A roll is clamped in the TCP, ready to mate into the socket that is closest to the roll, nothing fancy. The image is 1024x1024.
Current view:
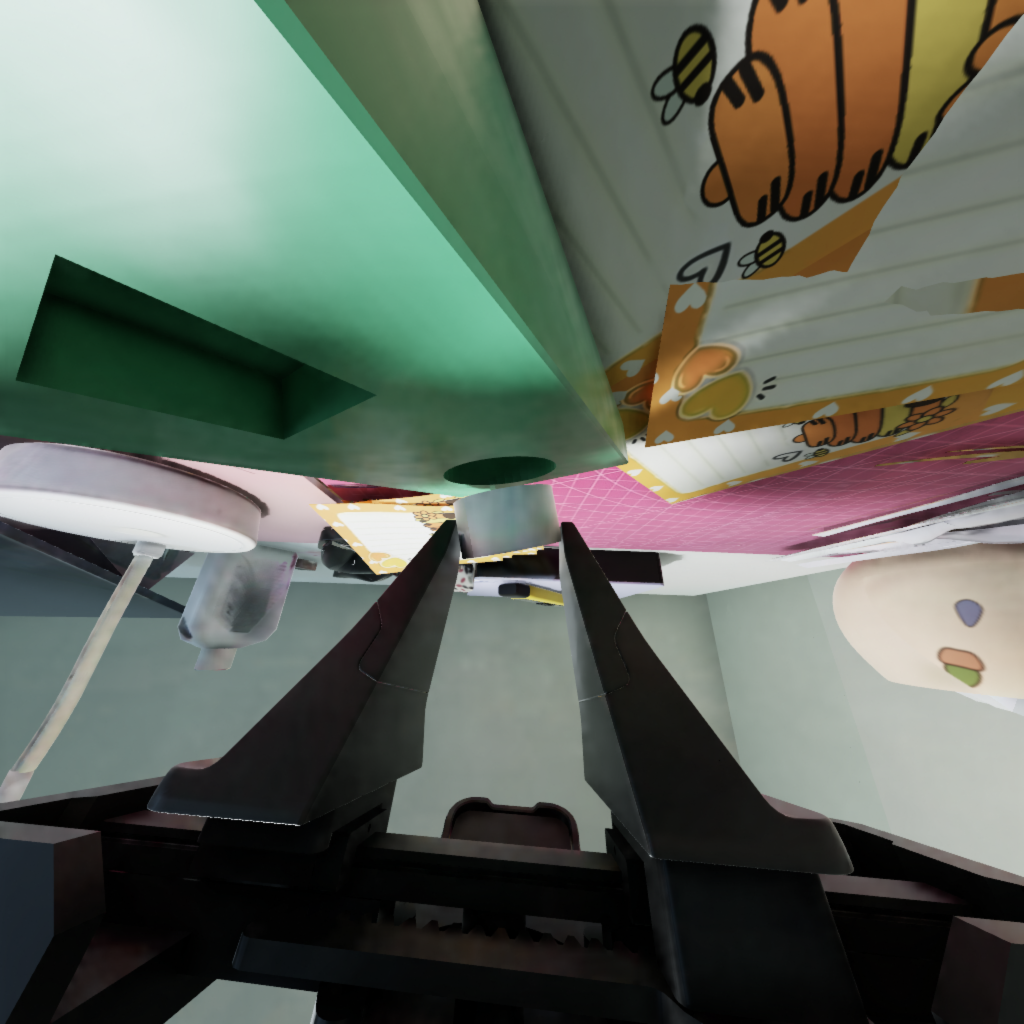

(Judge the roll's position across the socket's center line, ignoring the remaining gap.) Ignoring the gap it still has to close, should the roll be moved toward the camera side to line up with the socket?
Yes

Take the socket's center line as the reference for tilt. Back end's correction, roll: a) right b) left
b
